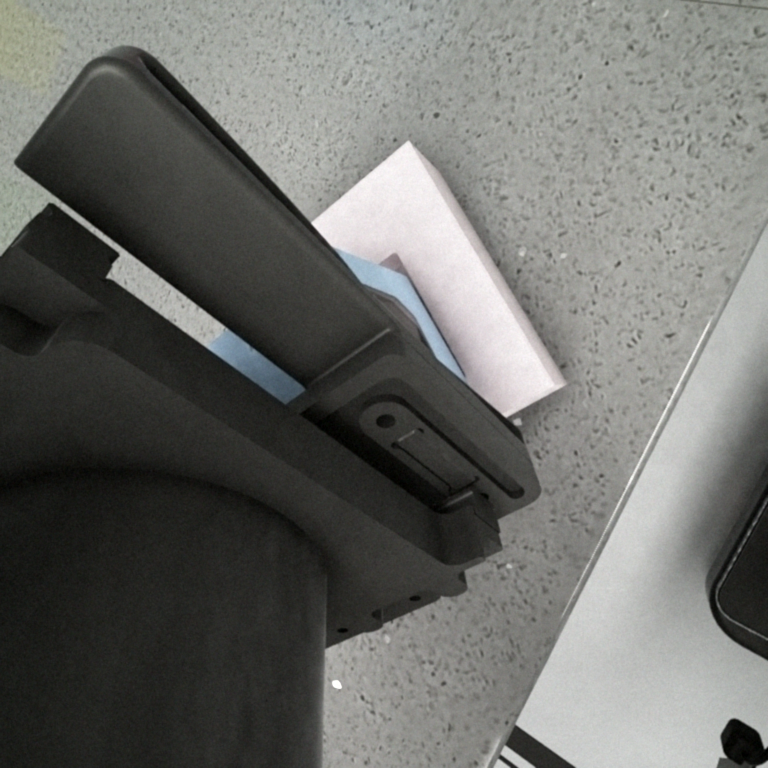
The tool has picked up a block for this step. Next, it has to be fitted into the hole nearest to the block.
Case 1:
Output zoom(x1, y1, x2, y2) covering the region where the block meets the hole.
zoom(200, 200, 600, 600)
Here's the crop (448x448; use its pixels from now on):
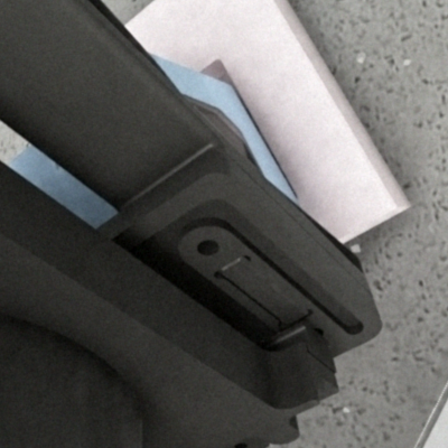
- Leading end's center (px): (206, 196)
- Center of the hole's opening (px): (194, 169)
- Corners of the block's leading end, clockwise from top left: (115, 170), (230, 83), (314, 228), (183, 304)
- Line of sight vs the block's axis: 26°
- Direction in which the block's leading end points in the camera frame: [0.44, -0.02, 0.90]
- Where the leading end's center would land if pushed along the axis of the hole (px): (210, 196)
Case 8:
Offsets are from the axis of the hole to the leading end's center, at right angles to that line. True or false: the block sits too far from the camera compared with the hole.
False
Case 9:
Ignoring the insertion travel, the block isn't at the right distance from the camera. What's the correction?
Move it farther from the camera.
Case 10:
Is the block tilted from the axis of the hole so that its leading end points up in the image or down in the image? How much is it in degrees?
1° up
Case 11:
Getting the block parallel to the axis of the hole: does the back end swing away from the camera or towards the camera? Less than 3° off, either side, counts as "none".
none
